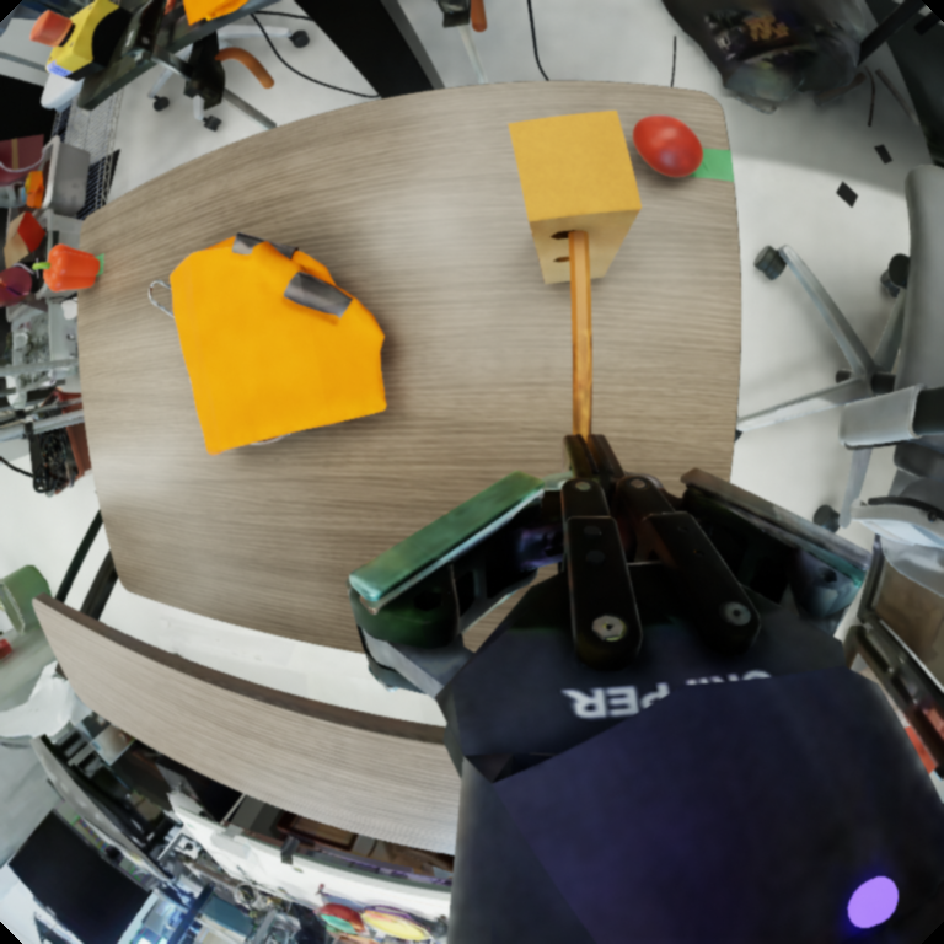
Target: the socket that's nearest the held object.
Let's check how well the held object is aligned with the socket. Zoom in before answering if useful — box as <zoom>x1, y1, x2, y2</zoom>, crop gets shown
<zoom>510, 200, 640, 330</zoom>
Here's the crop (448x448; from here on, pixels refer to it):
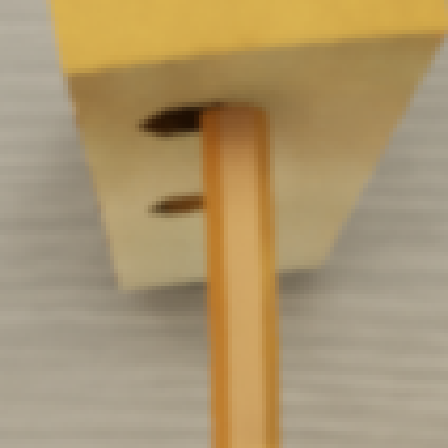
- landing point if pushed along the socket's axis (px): [233, 104]
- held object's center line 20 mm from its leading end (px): [242, 288]
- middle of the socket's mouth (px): [191, 119]
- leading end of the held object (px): [233, 108]

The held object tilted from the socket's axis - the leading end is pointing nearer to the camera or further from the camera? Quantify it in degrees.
nearer, 0.7°
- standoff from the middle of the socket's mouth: 0.0005 m
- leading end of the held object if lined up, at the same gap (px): [192, 124]

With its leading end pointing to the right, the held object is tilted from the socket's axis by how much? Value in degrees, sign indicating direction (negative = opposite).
7.2

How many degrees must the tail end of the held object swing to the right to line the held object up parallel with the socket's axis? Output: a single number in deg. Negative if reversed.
7.2

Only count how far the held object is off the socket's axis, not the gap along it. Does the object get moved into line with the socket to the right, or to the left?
left

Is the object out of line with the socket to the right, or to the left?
right
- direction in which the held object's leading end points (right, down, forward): [-0.04, -0.96, -0.28]
